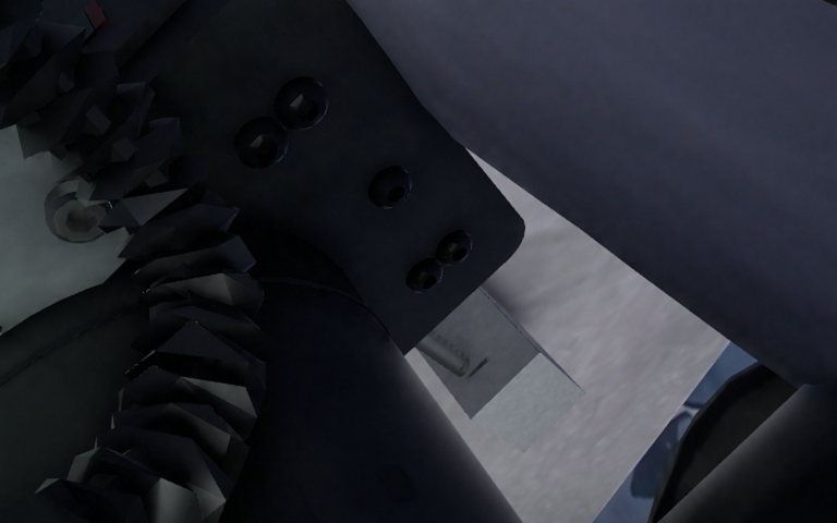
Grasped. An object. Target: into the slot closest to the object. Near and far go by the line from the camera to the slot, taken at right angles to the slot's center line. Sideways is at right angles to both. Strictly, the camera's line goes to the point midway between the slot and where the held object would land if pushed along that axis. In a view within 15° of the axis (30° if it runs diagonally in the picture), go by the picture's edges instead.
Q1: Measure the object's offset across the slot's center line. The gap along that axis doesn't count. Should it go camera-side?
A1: Yes.

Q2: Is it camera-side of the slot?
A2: No.

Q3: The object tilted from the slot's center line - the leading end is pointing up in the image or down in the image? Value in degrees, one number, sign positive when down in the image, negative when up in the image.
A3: 0

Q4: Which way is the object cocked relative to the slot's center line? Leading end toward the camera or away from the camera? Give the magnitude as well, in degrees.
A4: away, 6°

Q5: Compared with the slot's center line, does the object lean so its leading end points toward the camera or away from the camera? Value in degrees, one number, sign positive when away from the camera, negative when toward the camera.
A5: 6

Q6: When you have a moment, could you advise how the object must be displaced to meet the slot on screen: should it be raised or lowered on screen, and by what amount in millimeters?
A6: Raised, 4 mm

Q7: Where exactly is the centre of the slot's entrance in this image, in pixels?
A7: (477, 367)

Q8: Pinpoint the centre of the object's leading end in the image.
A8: (467, 369)

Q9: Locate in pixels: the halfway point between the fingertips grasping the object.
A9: (23, 56)

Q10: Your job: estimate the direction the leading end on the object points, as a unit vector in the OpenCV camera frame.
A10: [0.45, 0.40, 0.80]

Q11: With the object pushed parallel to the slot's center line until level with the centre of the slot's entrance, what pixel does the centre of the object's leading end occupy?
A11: (469, 371)
